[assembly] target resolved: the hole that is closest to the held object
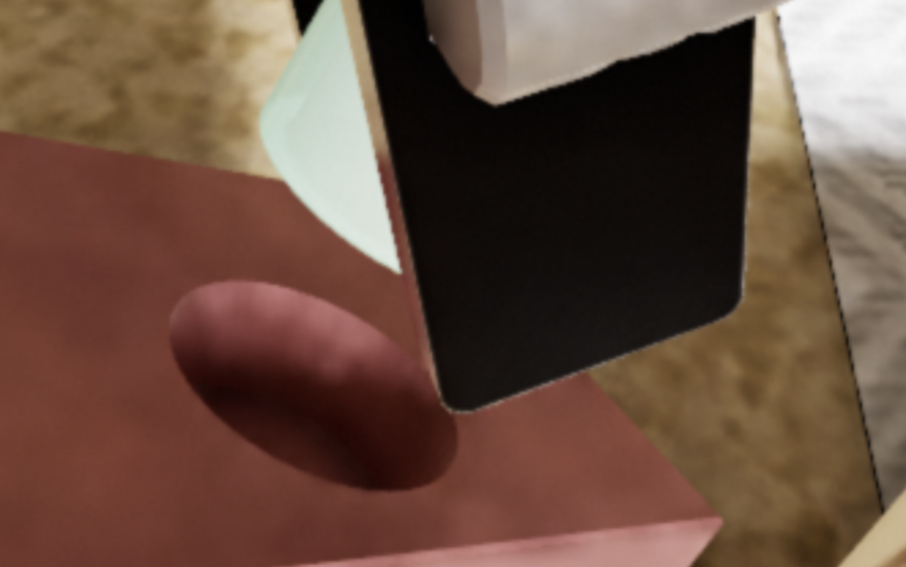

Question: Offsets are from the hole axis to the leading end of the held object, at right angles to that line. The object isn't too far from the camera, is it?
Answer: No, it isn't.
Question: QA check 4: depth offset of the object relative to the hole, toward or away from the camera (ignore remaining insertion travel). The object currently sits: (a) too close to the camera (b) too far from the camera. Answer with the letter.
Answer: a
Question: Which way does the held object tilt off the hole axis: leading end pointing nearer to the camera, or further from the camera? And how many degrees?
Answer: 2° further
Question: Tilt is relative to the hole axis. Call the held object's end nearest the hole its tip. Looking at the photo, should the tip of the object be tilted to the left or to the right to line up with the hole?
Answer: To the right.
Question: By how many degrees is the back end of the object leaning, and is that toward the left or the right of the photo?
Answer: 5°, toward the right.
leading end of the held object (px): [398, 196]
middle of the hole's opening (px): [319, 377]
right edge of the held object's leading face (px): [530, 284]
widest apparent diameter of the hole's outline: 319 px
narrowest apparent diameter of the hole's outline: 162 px
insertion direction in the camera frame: [-0.46, 0.80, 0.39]
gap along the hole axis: 17.7 mm
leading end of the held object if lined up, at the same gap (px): [417, 202]
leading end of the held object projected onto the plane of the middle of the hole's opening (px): [300, 373]
